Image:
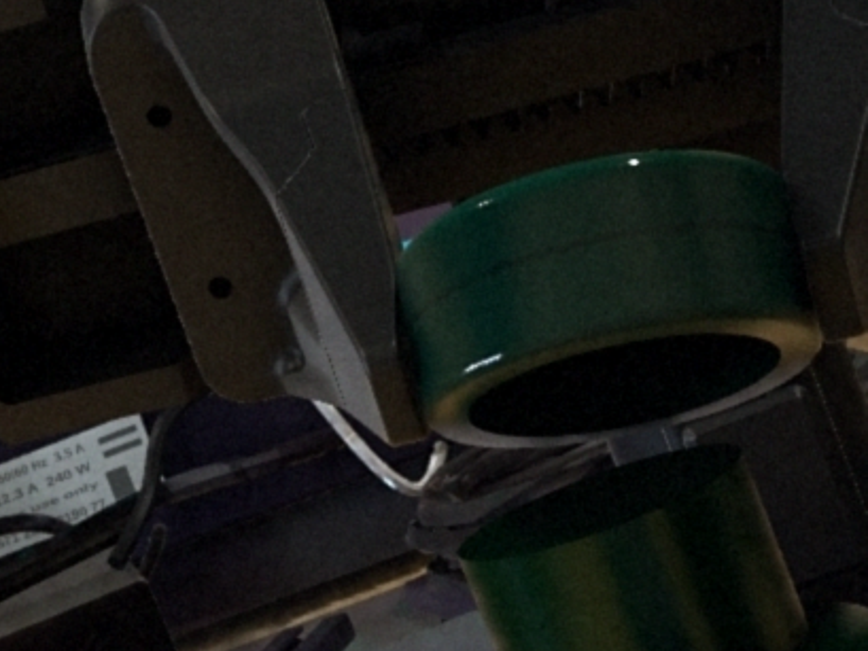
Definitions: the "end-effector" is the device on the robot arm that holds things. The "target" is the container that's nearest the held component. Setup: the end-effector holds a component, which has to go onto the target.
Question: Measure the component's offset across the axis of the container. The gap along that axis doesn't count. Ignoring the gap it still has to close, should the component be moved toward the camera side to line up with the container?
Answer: No
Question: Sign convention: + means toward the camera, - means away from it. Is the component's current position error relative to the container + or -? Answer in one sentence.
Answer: The error is +.
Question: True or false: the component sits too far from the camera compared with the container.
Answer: False
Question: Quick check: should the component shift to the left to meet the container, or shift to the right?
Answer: It should shift to the left.
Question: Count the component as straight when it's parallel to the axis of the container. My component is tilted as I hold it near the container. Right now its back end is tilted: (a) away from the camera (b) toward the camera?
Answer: a
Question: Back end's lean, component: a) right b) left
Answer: a
